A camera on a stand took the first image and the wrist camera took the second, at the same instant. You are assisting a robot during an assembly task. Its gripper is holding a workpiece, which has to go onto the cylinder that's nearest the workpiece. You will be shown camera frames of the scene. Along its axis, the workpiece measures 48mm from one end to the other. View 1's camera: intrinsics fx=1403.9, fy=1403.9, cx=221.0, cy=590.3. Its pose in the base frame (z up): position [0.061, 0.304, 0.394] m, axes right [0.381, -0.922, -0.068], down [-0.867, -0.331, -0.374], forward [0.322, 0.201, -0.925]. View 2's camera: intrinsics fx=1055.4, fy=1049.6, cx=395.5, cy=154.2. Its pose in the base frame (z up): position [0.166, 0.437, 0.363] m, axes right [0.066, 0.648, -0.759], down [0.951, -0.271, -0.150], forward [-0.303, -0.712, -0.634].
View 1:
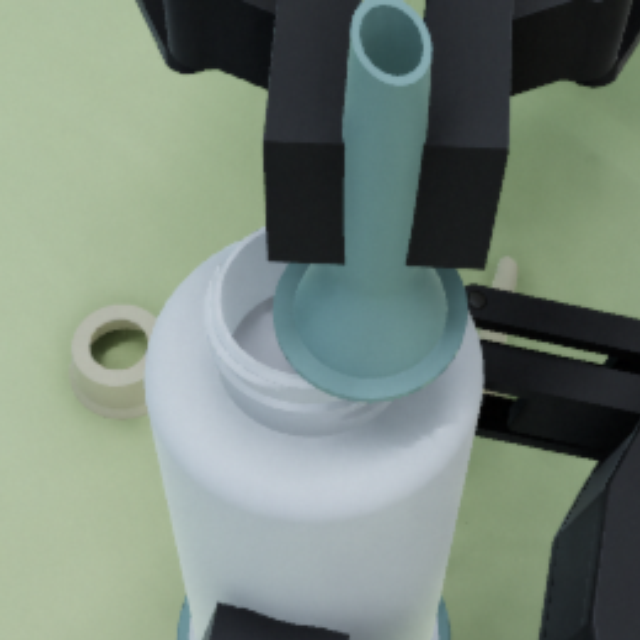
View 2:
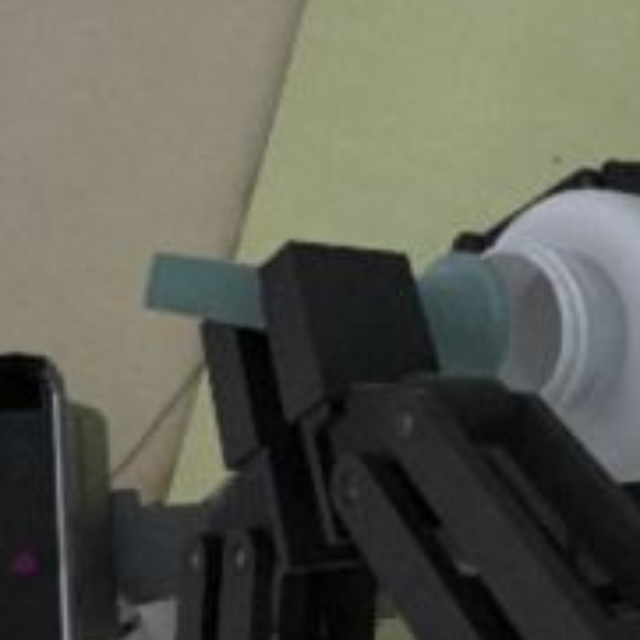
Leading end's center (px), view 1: (369, 313)
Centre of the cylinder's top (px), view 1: (312, 295)
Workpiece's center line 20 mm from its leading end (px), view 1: (377, 217)
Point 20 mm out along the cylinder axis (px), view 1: (310, 183)
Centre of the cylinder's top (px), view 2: (502, 329)
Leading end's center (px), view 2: (456, 328)
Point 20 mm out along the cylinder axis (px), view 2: (390, 322)
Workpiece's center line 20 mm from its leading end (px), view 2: (339, 310)
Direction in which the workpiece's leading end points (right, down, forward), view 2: [0.79, 0.22, 0.58]
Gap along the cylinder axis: 1.6 mm
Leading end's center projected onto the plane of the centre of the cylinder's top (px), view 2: (464, 329)
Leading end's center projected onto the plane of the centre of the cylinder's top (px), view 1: (369, 321)
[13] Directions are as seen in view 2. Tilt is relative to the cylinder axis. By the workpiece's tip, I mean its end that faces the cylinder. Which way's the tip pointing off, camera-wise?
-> Toward the camera.
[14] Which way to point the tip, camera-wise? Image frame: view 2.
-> Away from the camera.
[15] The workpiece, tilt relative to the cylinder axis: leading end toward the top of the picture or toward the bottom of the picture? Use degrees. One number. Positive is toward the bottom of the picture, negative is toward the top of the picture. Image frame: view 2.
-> +4
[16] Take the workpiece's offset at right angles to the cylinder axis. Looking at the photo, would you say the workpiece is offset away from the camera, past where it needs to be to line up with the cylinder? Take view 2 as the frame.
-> Yes
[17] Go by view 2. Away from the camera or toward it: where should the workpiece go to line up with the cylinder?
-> Toward it
